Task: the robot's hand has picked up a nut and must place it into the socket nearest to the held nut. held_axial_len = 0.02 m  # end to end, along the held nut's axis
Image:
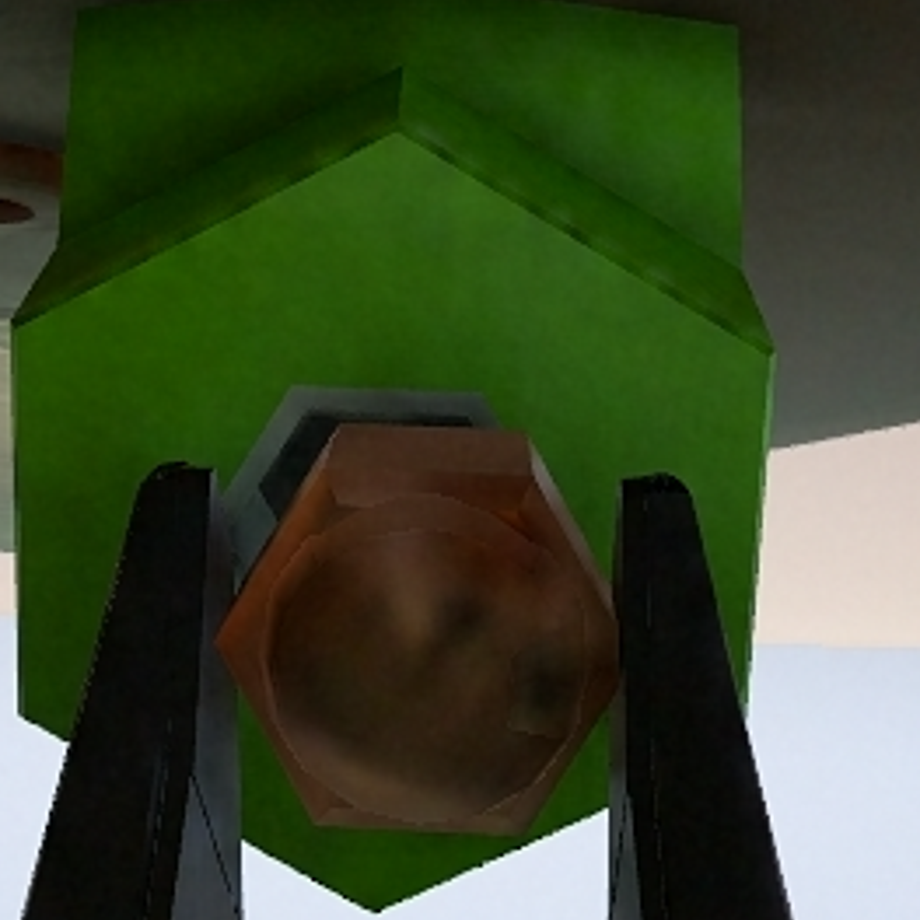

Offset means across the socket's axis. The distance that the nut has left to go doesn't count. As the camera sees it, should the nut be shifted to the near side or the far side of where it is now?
the far side
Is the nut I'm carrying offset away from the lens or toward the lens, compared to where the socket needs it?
It's offset toward the lens.
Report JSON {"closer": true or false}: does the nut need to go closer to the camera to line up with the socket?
{"closer": false}
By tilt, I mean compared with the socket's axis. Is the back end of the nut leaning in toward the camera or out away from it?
toward
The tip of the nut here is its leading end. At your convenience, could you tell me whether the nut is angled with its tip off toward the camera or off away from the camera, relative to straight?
Away
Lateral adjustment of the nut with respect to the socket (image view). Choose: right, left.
Left
